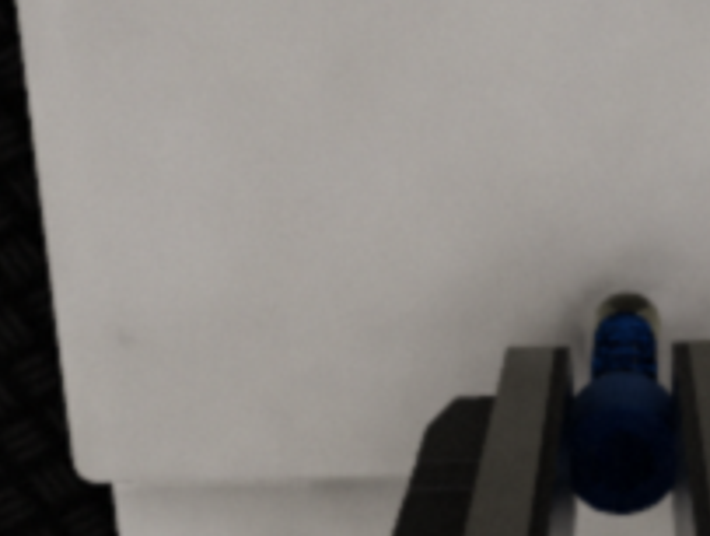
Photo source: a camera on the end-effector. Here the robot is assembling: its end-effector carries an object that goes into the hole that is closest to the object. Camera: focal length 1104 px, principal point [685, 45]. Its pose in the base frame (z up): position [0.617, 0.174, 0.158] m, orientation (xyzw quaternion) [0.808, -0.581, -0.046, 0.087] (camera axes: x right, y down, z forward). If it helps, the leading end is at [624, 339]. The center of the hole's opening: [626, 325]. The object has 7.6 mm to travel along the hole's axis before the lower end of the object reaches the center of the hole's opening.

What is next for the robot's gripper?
Shift the object 1.6 mm further from the camera. Then push it straight in.
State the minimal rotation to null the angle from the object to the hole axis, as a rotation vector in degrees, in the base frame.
[-1, -1, 0]
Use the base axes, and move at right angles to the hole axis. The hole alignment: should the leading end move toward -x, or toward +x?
-x
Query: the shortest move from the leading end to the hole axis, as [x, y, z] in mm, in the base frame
[-1.5, -0.6, 0.0]
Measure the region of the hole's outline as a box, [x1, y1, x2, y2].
[593, 293, 660, 356]
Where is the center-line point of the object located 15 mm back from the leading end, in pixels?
[623, 399]
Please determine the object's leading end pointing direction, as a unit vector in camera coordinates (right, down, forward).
[-0.05, -0.19, 0.98]
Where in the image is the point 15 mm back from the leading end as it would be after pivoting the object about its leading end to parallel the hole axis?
[621, 400]
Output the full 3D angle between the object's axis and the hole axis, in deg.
1
